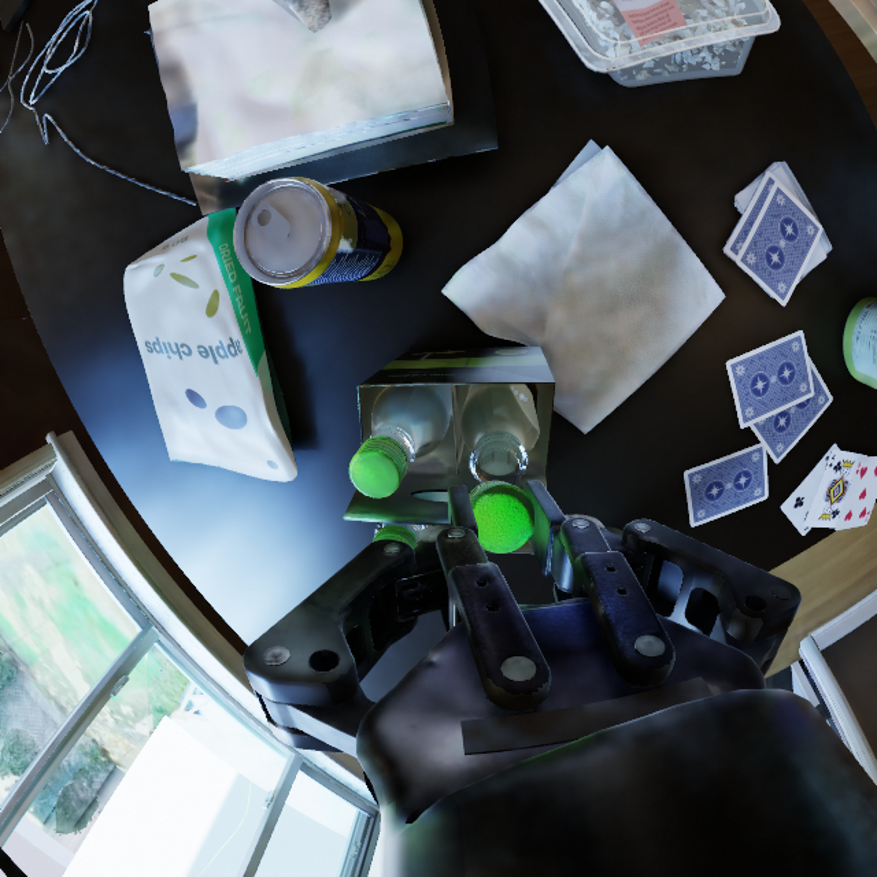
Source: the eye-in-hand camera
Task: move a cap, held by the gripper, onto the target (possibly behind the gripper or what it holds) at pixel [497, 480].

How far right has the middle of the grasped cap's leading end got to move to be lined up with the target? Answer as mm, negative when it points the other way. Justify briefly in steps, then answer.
Leading end at (494, 513), target at (497, 480)
Gap along the axis ≈ 26.9 mm
Pushed straight on, it lands at (496, 481)
Its miss has a component of 0.7 px left
Scale that way ≈ 2.22 px/mm
Offset = 0.7 / 2.22 = 0.3 mm
Answer: 0.3

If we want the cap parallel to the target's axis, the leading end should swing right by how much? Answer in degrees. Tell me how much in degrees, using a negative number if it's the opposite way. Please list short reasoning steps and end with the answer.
Leading end at (494, 513)
10 mm back along its center line: (499, 516)
If it were straight, that would be at (493, 526)
The difference has a component of 4.9 px right
At about 2.67 px/mm, that's 4.9 / 2.67 = 1.8 mm
Its back end leans asin(1.8 / 10) = 10° that way, so its leading end points left
Answer: 10

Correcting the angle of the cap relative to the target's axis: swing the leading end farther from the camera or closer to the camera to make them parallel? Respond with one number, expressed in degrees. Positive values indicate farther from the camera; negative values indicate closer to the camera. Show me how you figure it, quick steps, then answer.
Leading end at (494, 513)
10 mm back along its center line: (499, 516)
If it were straight, that would be at (493, 526)
The difference has a component of 8.9 px closer to the camera
At about 2.25 px/mm, that's 8.9 / 2.25 = 4.0 mm
Its back end leans asin(4.0 / 10) = 24° that way, so its leading end points farther from the camera
Answer: -24
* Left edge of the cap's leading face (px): (462, 511)
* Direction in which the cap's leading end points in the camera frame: [-0.05, 0.03, 1.00]
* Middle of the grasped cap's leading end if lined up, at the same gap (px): (495, 511)
